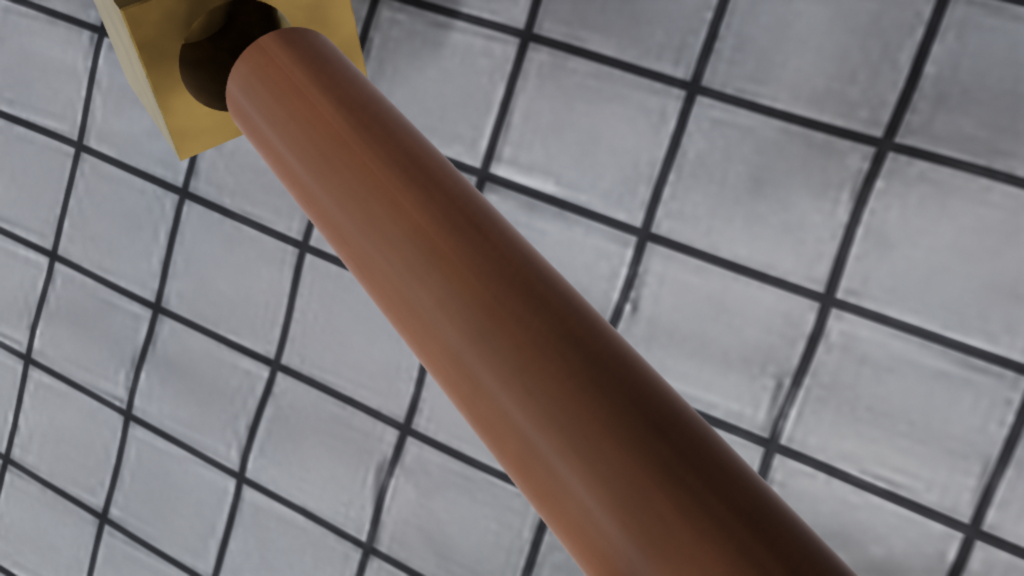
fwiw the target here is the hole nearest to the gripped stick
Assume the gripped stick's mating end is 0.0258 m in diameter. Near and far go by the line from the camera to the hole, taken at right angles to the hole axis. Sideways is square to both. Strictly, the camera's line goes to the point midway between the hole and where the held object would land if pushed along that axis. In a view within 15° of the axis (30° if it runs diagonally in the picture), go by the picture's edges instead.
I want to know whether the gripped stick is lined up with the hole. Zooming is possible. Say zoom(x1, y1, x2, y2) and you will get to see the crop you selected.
zoom(0, 0, 570, 570)
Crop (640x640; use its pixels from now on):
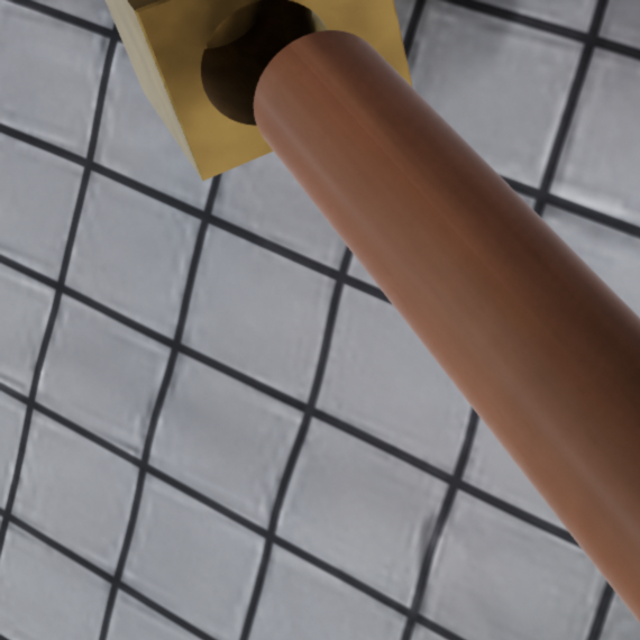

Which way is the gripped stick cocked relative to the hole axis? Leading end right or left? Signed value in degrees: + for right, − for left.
0

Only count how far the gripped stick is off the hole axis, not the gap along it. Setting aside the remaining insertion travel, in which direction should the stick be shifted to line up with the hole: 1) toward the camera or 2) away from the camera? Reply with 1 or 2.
2

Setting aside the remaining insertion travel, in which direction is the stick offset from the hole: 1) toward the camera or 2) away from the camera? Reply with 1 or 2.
1
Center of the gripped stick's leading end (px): (320, 95)
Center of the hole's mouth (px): (269, 64)
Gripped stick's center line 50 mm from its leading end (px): (451, 243)
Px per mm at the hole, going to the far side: 4.3
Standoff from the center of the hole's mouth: 32.2 mm
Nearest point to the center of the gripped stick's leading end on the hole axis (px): (333, 141)
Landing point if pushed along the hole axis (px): (255, 19)
